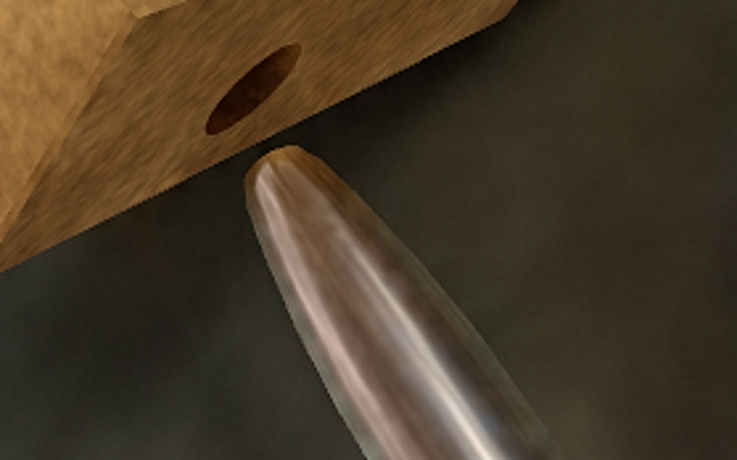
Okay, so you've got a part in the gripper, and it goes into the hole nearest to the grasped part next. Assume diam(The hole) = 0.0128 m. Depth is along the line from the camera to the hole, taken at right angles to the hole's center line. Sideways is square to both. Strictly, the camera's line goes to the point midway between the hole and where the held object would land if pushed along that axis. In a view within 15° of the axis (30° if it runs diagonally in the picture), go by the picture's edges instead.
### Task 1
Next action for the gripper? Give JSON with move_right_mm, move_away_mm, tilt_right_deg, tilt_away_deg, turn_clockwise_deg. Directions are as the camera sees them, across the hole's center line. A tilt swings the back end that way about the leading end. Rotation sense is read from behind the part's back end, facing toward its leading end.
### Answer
{"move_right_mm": 3.8, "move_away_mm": -1.1, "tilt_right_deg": 9, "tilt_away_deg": 11, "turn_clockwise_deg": 0}
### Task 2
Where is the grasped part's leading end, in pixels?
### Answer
x=269, y=162
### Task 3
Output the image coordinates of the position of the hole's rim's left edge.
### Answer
x=206, y=133
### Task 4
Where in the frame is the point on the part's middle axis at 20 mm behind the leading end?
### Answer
x=379, y=331
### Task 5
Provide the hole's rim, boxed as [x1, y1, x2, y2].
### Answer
[204, 43, 301, 134]
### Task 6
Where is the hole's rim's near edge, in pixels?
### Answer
x=242, y=76
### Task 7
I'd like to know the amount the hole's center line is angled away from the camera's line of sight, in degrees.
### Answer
75°
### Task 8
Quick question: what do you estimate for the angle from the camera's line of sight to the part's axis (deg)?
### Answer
67°
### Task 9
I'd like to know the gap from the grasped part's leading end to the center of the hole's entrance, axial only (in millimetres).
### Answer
6.2 mm
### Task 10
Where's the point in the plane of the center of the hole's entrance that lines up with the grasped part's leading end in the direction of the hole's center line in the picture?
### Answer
x=228, y=117
